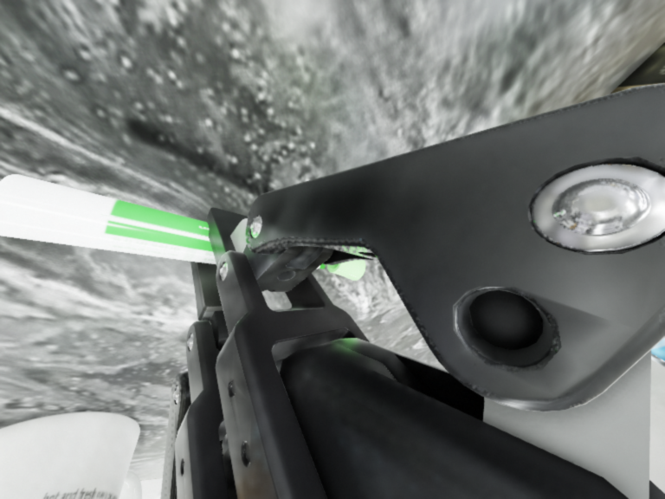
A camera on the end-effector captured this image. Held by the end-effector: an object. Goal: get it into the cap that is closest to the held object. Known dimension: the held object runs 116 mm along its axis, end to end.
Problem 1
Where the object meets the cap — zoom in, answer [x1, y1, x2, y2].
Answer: [270, 230, 370, 330]
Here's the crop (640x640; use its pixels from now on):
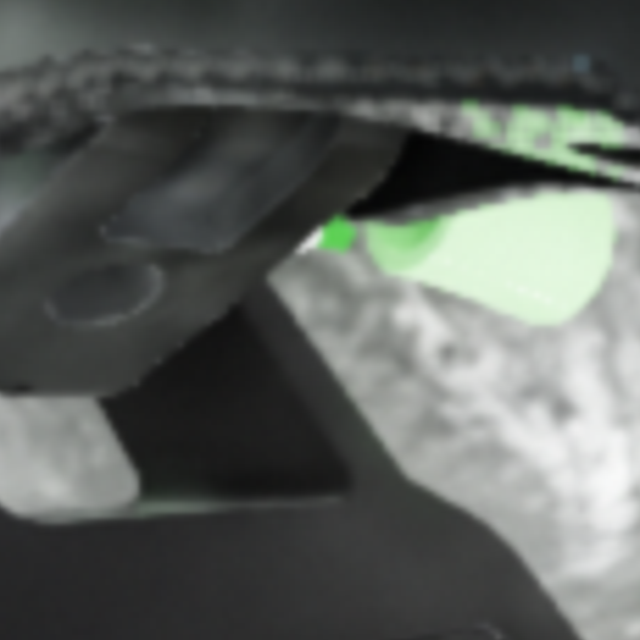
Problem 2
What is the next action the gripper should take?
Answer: Swing the object's tail end 5° up in the image and 10° away from the camera, pivoting on its leading end. Move the object 0.0059 m up in the image and 0.0024 m away from the camera. Then slide it straight in.
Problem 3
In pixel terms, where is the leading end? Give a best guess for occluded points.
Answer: (344, 233)
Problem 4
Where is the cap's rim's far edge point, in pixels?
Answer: (380, 187)
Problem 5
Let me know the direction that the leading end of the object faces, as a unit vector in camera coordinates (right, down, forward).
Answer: [0.70, 0.20, 0.69]
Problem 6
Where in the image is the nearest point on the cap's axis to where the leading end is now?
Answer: (351, 175)
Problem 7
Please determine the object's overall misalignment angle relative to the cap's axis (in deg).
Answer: 11°
